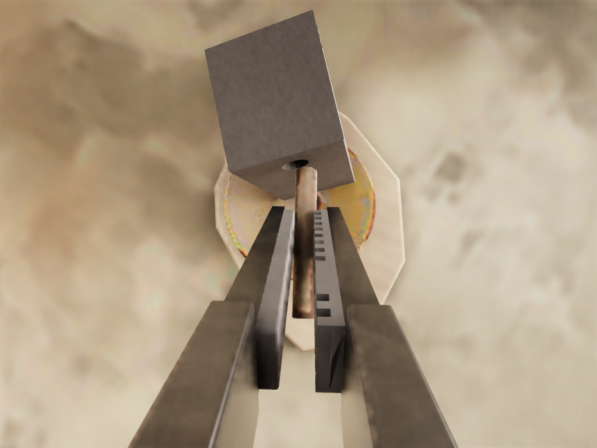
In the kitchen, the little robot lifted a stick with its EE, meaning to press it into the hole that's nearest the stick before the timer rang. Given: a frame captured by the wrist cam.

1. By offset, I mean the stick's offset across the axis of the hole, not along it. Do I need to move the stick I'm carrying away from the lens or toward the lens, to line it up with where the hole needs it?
I need to move it away from the lens.
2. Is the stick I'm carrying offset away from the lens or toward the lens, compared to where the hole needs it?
It's offset toward the lens.
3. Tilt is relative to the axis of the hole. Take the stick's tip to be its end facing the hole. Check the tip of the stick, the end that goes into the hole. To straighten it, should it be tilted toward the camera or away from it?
Toward the camera
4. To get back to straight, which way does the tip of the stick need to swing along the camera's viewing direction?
Toward the camera
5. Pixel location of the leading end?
[306, 170]
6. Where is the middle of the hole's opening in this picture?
[295, 164]
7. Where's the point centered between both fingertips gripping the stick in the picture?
[305, 227]
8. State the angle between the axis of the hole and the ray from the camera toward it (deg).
73.5
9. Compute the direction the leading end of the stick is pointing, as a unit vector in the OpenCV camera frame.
[0.02, -0.97, 0.25]
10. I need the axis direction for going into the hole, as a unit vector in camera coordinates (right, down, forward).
[-0.21, -0.97, 0.12]
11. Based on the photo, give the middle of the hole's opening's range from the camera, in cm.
10.6 cm
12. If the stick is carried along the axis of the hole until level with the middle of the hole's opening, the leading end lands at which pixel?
[304, 160]
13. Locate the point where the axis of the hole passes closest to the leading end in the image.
[297, 175]
